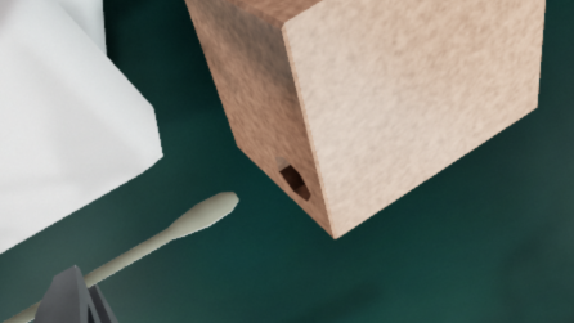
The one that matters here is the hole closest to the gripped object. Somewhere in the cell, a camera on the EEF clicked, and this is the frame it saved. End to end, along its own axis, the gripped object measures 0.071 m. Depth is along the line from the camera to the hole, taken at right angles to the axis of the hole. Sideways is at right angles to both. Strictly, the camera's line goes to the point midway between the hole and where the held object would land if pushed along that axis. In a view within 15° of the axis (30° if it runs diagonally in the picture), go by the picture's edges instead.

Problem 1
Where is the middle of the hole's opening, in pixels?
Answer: [292, 178]
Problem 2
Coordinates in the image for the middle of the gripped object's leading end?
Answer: [235, 196]
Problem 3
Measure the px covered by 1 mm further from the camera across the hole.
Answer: 1.5
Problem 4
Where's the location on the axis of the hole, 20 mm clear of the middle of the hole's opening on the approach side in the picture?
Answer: [205, 233]
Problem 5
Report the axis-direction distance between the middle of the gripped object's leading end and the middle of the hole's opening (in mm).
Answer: 11.7 mm
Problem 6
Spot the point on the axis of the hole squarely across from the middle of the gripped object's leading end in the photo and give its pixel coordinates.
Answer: [242, 209]
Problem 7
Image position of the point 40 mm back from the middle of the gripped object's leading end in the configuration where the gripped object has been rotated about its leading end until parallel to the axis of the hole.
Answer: [49, 313]
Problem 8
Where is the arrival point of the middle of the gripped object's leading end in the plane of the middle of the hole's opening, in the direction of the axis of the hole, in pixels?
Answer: [287, 164]
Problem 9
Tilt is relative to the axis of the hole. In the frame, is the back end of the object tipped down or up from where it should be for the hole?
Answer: up
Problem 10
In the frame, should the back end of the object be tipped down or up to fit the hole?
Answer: down
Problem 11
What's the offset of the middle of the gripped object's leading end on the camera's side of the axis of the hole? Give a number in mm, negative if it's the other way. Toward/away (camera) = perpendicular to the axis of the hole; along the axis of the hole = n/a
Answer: 2.6
